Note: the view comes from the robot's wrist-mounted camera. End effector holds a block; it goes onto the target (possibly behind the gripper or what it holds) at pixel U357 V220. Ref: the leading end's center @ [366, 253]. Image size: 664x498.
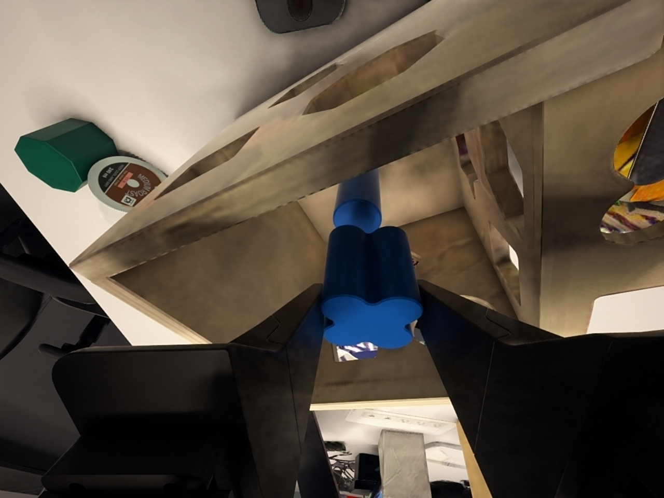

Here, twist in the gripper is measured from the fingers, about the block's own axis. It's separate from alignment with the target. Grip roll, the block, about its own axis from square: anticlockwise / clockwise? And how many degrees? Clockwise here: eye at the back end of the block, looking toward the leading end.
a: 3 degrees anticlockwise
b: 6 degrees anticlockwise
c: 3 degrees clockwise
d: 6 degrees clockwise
c

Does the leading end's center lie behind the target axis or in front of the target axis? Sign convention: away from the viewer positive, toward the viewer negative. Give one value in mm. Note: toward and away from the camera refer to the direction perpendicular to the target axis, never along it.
-3.2

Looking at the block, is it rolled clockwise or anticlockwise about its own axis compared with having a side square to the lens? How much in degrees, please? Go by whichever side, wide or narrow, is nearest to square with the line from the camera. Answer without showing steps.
Clockwise, 5 degrees

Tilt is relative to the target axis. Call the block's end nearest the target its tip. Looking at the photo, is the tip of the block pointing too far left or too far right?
It's pointing too far left.

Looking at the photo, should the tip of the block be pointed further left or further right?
It should be pointed further right.
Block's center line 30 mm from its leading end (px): [368, 305]
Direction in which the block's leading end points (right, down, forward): [0.07, -0.68, 0.73]
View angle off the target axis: 37 degrees
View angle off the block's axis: 44 degrees
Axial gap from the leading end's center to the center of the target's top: 31.1 mm
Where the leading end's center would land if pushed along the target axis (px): [366, 216]
